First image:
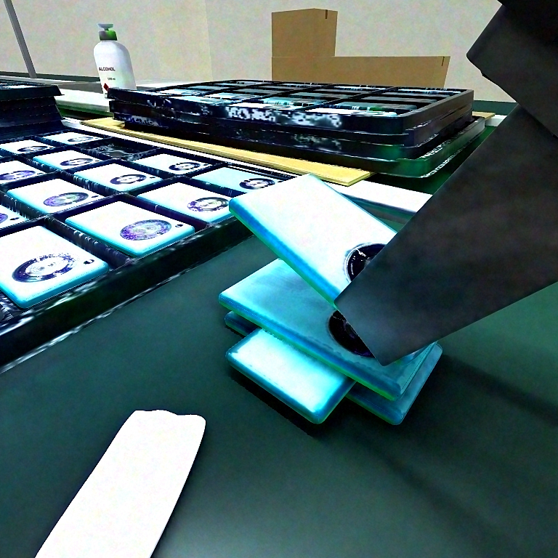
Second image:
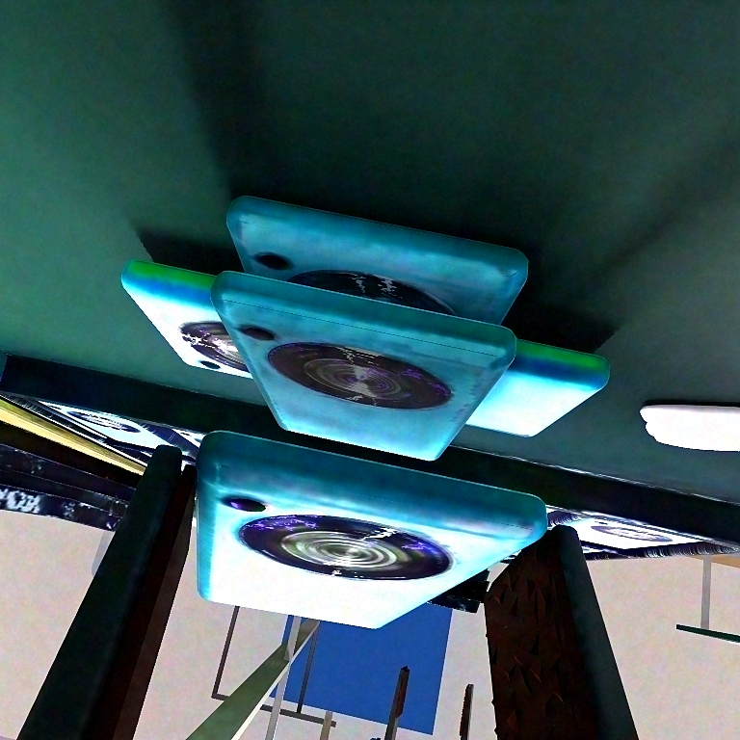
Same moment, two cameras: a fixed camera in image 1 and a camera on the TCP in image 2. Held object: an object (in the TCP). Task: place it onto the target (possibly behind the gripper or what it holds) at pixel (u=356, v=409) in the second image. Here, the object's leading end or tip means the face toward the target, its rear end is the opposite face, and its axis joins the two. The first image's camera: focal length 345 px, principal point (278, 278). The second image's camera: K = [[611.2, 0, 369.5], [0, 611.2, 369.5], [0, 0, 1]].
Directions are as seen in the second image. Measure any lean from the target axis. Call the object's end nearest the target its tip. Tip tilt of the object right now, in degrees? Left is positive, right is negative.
+4°
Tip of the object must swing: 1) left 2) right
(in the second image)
2
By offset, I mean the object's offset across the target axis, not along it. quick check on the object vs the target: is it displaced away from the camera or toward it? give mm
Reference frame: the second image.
toward the camera, 7.6 mm
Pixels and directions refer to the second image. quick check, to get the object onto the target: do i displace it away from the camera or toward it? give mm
away from the camera, 7.6 mm
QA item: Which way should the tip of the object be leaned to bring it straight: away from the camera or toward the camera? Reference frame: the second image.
The tip should be leaned 14° toward the camera.
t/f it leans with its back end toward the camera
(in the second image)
true
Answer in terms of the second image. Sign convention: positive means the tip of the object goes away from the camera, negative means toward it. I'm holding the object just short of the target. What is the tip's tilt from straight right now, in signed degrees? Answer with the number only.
14
